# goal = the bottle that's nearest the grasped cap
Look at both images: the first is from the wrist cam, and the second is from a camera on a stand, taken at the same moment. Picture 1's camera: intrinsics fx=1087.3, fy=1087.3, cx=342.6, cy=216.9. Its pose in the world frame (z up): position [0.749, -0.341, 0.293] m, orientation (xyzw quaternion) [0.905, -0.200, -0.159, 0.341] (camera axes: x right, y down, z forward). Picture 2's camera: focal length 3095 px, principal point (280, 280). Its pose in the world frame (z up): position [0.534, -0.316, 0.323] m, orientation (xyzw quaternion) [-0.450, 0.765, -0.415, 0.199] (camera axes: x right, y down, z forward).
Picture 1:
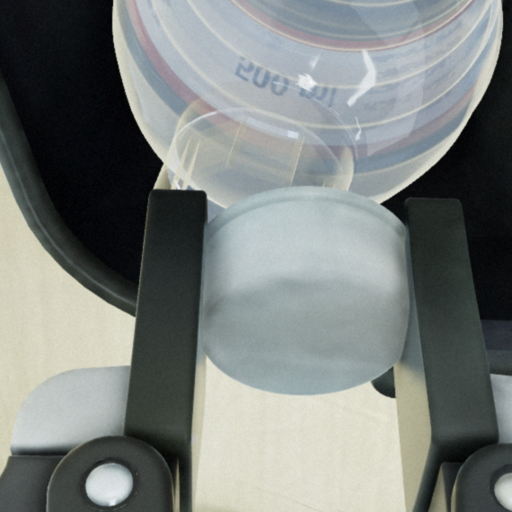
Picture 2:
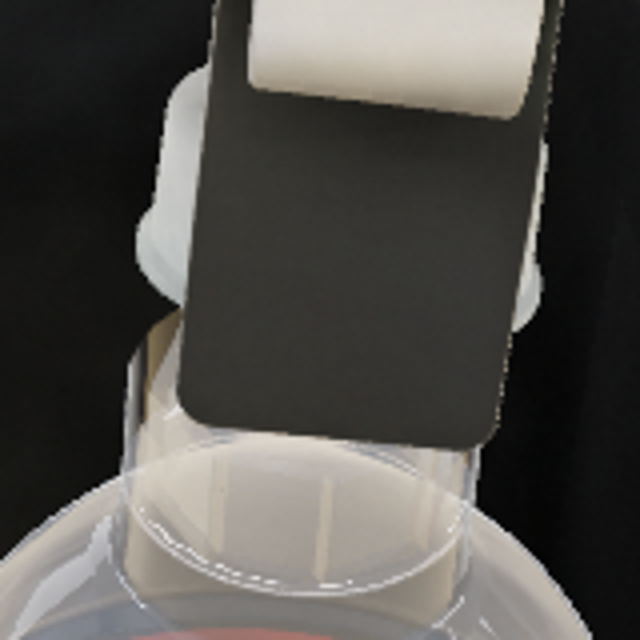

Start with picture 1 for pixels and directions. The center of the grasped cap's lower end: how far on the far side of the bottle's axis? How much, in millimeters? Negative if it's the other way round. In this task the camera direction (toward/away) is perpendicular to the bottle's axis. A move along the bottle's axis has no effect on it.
0

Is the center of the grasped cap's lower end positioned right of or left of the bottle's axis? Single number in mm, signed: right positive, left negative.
9

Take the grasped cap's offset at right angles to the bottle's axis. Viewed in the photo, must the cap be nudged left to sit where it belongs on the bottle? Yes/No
Yes
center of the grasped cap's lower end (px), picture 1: (304, 263)
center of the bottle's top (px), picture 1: (242, 224)
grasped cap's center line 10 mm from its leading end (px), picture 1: (306, 323)
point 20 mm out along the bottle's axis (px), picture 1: (206, 339)
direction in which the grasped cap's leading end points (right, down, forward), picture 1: [-0.04, -0.73, 0.68]
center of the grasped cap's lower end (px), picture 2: (337, 270)
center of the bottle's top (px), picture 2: (307, 384)
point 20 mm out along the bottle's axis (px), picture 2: (330, 144)
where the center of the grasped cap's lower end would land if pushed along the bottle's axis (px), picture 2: (333, 310)
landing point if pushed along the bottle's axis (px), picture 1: (309, 244)

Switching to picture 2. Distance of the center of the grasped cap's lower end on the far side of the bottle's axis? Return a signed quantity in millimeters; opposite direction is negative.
9

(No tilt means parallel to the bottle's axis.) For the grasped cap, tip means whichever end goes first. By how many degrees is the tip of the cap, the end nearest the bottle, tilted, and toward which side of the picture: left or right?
2° to the left

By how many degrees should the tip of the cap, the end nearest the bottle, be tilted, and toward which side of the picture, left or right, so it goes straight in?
2° to the right
